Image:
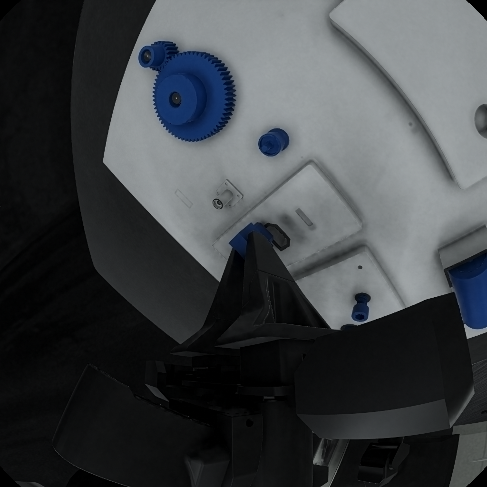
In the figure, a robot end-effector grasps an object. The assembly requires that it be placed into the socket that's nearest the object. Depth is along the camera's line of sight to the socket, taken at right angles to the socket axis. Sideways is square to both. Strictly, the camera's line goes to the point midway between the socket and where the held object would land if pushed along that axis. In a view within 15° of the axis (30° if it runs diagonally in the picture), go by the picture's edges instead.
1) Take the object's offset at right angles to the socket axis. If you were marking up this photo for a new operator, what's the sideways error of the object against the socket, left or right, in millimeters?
Left, 9.1 mm
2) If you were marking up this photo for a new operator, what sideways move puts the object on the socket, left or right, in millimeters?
Right, 9.1 mm
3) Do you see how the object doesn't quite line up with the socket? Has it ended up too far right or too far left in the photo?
It's ended up too far left.
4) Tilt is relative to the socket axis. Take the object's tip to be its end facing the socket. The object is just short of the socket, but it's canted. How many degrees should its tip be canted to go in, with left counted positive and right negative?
+6°
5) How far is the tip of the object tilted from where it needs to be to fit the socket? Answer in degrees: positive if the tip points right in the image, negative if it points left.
+6°
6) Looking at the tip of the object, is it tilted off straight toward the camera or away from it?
Away
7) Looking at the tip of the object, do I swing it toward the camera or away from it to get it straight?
Toward
